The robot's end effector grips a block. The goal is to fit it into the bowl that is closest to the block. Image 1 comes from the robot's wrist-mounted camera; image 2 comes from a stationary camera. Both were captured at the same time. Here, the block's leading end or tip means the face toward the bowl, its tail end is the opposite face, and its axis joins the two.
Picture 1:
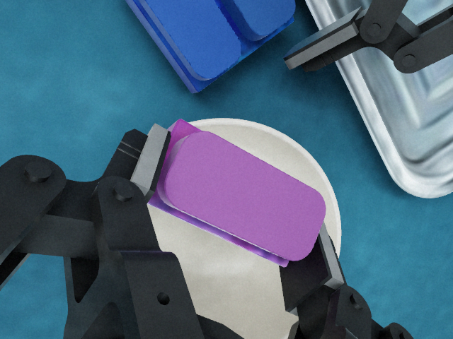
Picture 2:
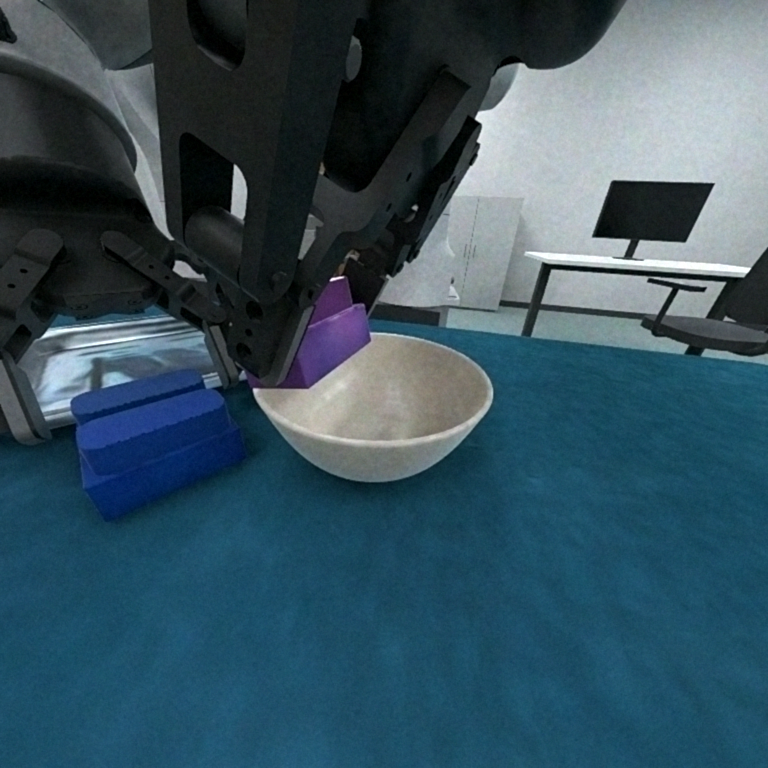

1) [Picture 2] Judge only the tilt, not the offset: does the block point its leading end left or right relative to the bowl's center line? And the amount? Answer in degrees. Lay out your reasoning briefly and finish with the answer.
Leading end at [319, 362]
10 mm back along its center line: [314, 343]
If it were straight, that would be at [318, 343]
The difference has a component of 4.5 px left
At about 2.14 px/mm, that's 4.5 / 2.14 = 2.1 mm
Its tail end leans asin(2.1 / 10) = 12° that way, so its leading end points right
Final answer: right, 12°

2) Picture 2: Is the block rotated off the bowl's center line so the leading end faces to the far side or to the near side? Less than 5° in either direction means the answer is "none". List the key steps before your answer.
Leading end at [319, 362]
10 mm back along its center line: [314, 343]
If it were straight, that would be at [318, 343]
The difference has a component of 0.9 px to the far side
At about 0.78 px/mm, that's 0.9 / 0.78 = 1.2 mm
Its tail end leans asin(1.2 / 10) = 7° that way, so its leading end points to the near side
Final answer: near side

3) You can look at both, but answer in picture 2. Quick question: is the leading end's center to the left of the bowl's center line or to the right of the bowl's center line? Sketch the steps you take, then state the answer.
Leading end at [319, 362], bowl at [375, 369]
Gap along the axis ≈ 6.0 mm
Pushed straight in, it lands at [320, 373]
Its miss has a component of 54.8 px left
Scale that way ≈ 1.95 px/mm
Offset = 54.8 / 1.95 = 28.1 mm
Final answer: left

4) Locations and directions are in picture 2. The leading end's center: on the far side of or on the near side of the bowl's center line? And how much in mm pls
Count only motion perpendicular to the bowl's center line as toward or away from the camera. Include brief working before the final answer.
Picture 2: leading end at [319, 362], bowl at [375, 369]
Picture 1: leading end at [217, 195], bowl at [222, 253]
Let g be the gap along the axis, d the offset away from picture 2's camera, and s the offset to the right in picture 2
s ≈ -28.1 mm
In picture 2 it looks 2.1 mm out along the axis: 0.9 g + 0.43 d + 0.04 s = 2.1
In picture 1 it looks 9.9 mm across the axis (right is positive): 0.87 d - 0.5 s = 9.9
Solving: g = 5.9 mm, d = -4.8 mm
Final answer: near side, 4.8 mm
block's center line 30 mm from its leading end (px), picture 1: [246, 198]
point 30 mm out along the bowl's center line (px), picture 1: [241, 285]
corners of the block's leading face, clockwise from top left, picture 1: [167, 127], [289, 194], [262, 258], [131, 196]
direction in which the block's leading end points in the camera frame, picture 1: [-0.36, 0.04, 0.93]
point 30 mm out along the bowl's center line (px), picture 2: [377, 312]
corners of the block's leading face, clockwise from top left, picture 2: [250, 389], [327, 345], [372, 341], [308, 390]
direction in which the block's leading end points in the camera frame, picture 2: [0.17, 0.91, 0.39]
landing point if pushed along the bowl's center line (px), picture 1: [214, 192]
